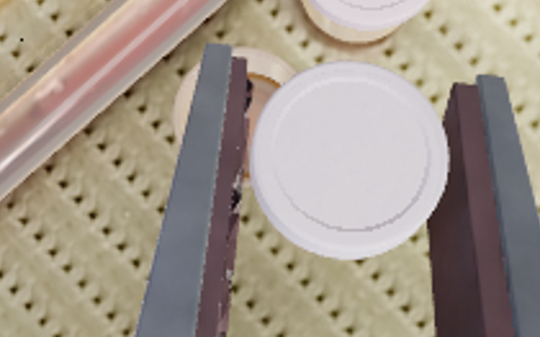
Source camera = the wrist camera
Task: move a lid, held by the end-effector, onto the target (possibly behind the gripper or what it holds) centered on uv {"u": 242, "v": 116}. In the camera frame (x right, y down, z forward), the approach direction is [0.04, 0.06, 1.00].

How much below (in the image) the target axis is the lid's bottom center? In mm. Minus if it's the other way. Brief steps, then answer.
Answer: Bottom at (345, 163), target at (242, 116)
Gap along the axis ≈ 32.4 mm
Pushed straight on, it lands at (332, 167)
Its miss has a component of 51.6 px toward the bottom of the picture
Scale that way ≈ 6.57 px/mm
Offset = 51.6 / 6.57 = 7.9 mm
Final answer: 7.9

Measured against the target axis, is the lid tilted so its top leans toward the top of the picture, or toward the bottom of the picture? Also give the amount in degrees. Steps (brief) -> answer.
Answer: Bottom at (345, 163)
10 mm back along its center line: (356, 142)
If it were straight, that would be at (350, 162)
The difference has a component of 19.6 px toward the top of the picture
At about 8.78 px/mm, that's 19.6 / 8.78 = 2.2 mm
Its top leans asin(2.2 / 10) = 13° that way, so its bottom points toward the bottom of the picture
Final answer: up, 13 degrees
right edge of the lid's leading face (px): (440, 165)
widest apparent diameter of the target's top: 141 px
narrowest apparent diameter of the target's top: 137 px
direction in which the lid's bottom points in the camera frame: [-0.03, 0.28, 0.96]
